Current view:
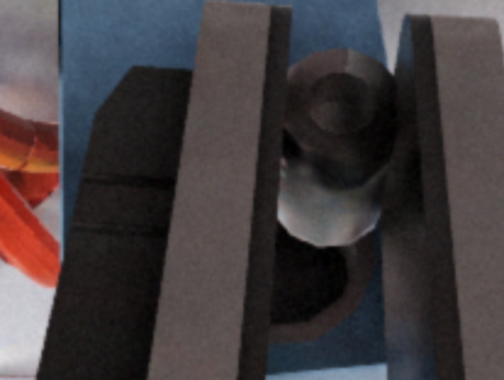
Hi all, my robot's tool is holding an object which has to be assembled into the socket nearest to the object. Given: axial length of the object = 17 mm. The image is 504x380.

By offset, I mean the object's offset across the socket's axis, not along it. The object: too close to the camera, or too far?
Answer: Too far
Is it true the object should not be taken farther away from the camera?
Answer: Yes
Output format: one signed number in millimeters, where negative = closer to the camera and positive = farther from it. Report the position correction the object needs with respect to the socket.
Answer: -4
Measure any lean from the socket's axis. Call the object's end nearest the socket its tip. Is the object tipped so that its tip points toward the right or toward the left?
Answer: Its tip points toward the left.
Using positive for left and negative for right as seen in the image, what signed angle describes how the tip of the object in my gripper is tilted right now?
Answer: 1.6°
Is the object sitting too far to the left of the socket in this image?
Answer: No
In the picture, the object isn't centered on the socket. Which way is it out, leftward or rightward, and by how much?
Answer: Rightward, 4 mm
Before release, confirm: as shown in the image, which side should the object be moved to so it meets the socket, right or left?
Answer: Left
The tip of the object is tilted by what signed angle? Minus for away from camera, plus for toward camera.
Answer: +3.8°
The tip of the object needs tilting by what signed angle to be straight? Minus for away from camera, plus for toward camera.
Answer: -3.8°
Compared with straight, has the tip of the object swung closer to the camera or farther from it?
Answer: closer
